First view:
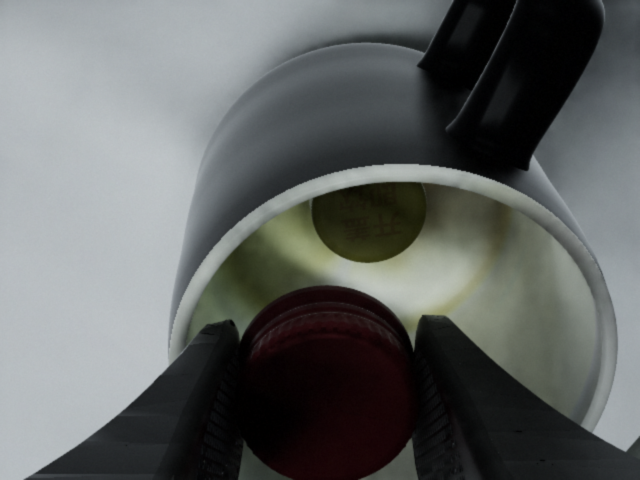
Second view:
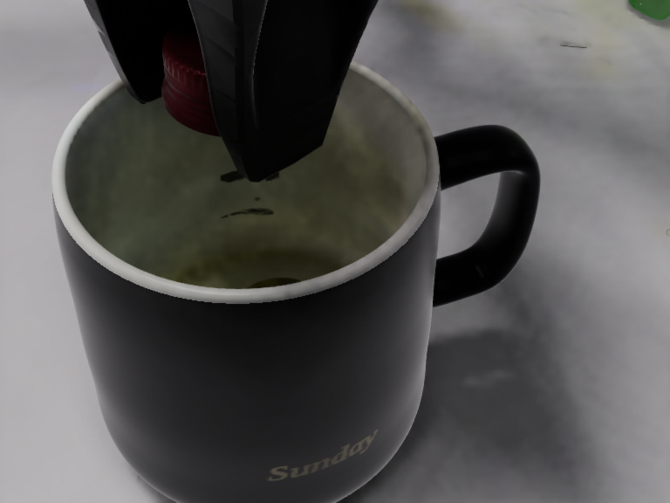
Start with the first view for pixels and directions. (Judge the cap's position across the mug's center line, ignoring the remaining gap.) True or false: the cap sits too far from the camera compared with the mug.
False
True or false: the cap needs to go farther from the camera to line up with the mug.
True
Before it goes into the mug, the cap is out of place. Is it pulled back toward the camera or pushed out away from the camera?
Pulled back
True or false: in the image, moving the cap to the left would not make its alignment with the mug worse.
False
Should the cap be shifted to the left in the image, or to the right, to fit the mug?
It should be shifted to the right.
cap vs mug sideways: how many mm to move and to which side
11.7 mm, right
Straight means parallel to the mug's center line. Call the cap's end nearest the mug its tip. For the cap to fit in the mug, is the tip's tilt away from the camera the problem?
Yes
